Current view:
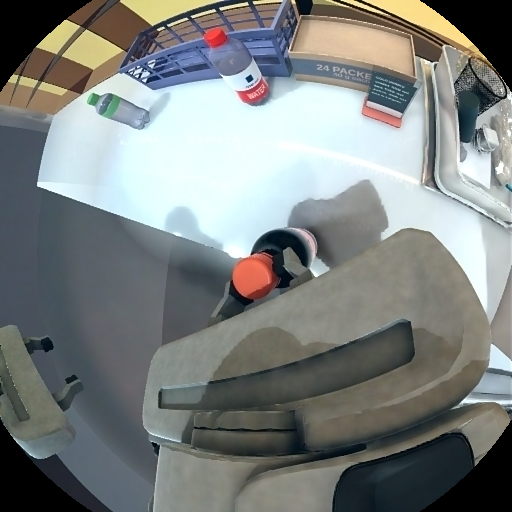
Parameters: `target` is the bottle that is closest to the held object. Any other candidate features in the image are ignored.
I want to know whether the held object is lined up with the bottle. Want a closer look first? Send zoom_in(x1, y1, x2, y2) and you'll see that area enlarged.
zoom_in(210, 210, 310, 310)
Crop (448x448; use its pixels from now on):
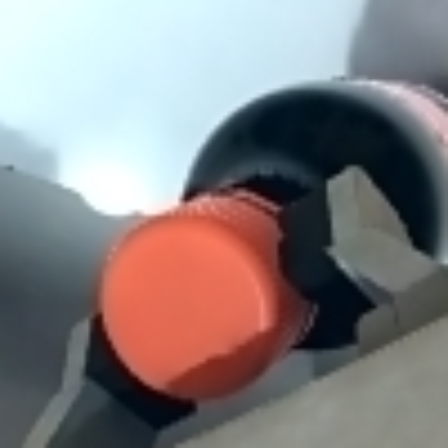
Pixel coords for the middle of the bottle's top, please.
(243, 260)
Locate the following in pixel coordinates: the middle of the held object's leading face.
(233, 280)
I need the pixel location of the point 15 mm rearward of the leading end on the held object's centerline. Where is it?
(199, 301)
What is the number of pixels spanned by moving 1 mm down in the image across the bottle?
5.8
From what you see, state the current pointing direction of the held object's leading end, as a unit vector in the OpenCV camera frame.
[0.37, -0.14, 0.92]
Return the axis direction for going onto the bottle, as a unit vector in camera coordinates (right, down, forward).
[0.32, -0.12, 0.94]
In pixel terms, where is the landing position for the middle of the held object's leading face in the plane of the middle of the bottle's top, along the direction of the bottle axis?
(237, 277)
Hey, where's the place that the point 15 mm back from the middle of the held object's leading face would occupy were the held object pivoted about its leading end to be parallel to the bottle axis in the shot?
(204, 299)
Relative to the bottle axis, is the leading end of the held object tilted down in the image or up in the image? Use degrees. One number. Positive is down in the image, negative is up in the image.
-1
